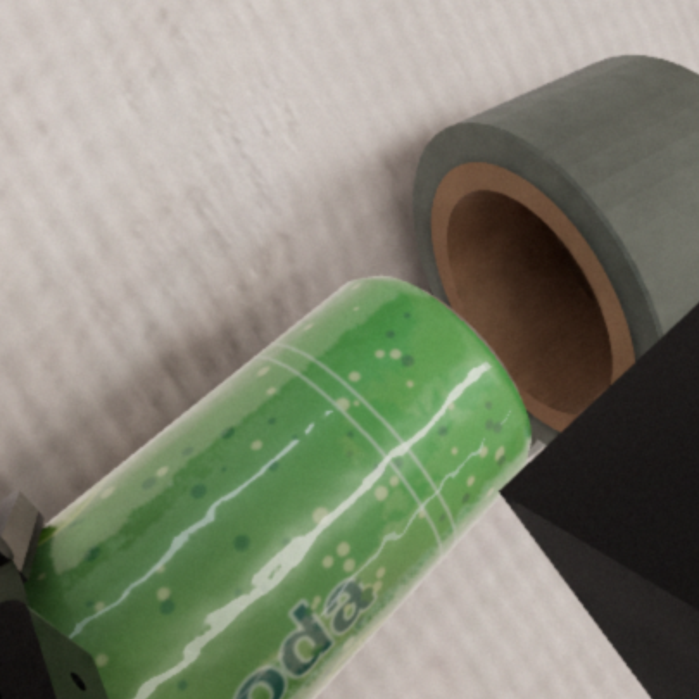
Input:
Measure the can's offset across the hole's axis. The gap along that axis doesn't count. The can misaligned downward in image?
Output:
Yes

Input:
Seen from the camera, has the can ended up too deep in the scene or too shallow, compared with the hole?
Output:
Too shallow

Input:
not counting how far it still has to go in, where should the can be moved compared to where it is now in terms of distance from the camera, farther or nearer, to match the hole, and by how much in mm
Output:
farther, 5 mm

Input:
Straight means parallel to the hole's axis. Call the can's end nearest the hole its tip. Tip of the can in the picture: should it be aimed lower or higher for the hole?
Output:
lower

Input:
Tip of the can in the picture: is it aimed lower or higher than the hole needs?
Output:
higher
